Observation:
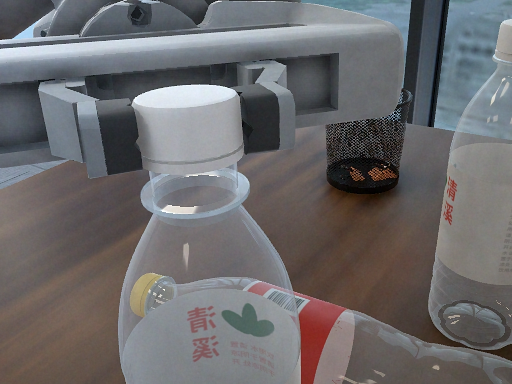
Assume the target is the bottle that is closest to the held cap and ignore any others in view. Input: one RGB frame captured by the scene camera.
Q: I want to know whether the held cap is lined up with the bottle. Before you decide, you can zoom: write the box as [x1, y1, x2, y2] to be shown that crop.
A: [120, 60, 310, 250]
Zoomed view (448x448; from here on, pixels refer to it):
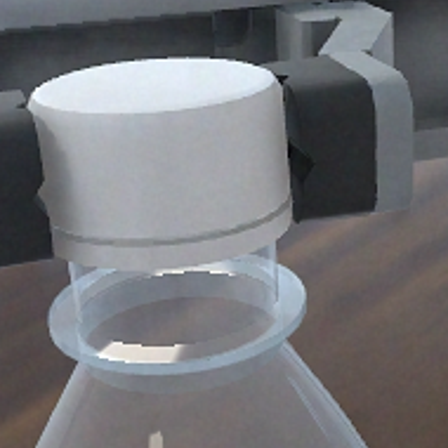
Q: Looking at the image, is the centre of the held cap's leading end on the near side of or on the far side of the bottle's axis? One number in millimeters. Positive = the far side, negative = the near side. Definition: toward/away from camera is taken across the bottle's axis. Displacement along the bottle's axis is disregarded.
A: 0
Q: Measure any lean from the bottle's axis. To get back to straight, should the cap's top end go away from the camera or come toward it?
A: Toward
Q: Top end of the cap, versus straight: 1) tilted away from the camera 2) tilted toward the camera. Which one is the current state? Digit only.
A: 1
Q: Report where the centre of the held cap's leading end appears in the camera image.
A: (168, 226)
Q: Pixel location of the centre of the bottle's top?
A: (177, 297)
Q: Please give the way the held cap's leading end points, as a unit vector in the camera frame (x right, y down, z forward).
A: [0.04, 0.92, 0.39]
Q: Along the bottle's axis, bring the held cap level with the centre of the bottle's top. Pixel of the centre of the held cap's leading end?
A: (176, 296)
